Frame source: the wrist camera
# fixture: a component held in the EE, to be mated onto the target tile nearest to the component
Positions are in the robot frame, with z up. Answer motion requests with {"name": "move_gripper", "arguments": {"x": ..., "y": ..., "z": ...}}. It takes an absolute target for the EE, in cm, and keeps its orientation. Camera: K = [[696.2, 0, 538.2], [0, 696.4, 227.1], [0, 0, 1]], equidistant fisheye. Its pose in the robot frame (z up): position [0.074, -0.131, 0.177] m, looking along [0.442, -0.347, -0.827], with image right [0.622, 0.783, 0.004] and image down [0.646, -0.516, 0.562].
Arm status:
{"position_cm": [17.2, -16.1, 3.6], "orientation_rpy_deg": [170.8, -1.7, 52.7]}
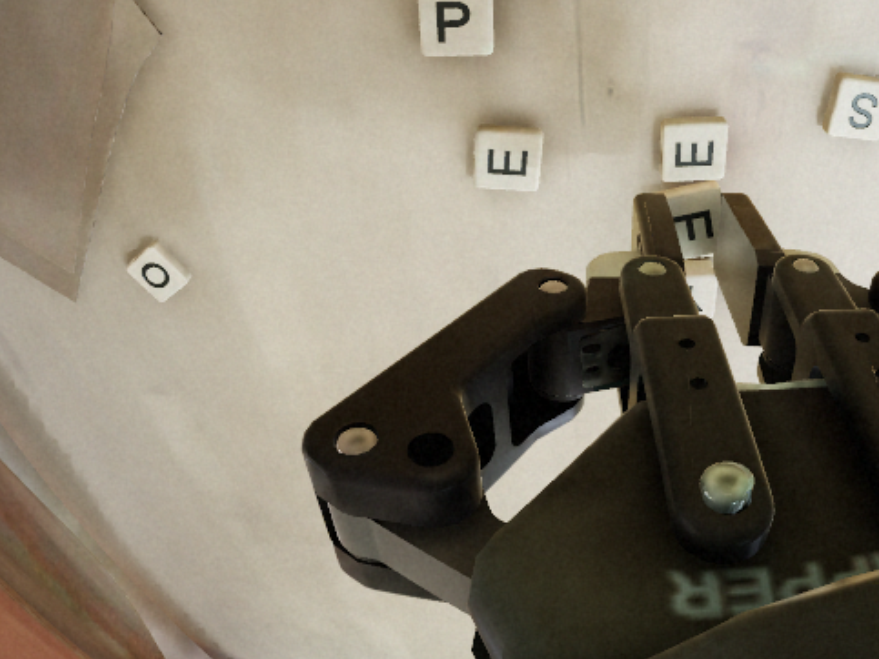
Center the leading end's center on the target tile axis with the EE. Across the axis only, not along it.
{"name": "move_gripper", "arguments": {"x": 17.5, "y": -15.3, "z": 3.6}}

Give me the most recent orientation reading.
[170.8, -1.7, 52.7]
